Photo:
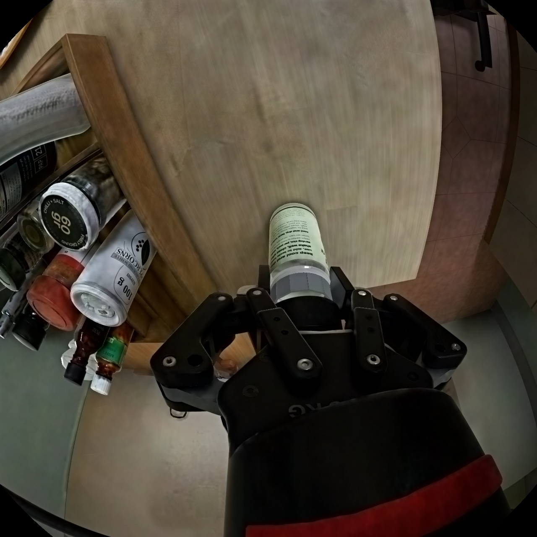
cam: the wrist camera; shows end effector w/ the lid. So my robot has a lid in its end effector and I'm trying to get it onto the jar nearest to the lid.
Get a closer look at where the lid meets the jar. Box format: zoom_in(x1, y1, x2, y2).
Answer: zoom_in(230, 250, 370, 390)
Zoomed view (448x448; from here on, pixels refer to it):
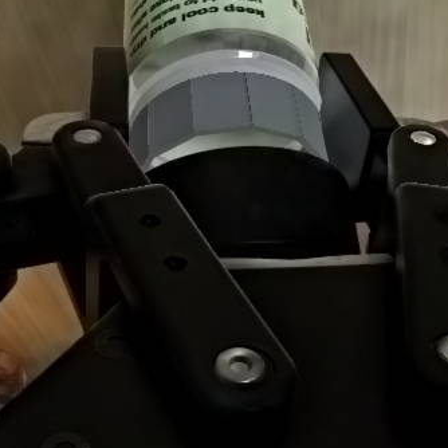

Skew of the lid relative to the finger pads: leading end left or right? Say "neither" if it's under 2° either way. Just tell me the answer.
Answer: neither

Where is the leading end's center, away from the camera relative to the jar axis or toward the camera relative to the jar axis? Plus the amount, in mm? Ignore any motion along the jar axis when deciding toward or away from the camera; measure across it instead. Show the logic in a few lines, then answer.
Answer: Leading end at (232, 211), jar at (231, 191)
Gap along the axis ≈ 6.4 mm
Pushed straight on, it lands at (229, 186)
Its miss has a component of 5.5 px toward the camera
Scale that way ≈ 2.77 px/mm
Offset = 5.5 / 2.77 = 2.0 mm
Answer: toward, 2.0 mm

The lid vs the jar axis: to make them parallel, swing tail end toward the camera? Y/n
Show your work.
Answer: If it were straight, the lid would be seen about 56° from end-on
It's seen about 62° from end-on
Its tail end leans 62 - 56 = 6° away from the camera, so its leading end points toward the camera
Answer: yes
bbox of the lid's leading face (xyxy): [113, 145, 349, 261]
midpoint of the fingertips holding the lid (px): (219, 85)
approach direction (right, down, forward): [0.01, -0.69, 0.72]
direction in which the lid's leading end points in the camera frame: [-0.01, -0.76, 0.65]
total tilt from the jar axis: 6°
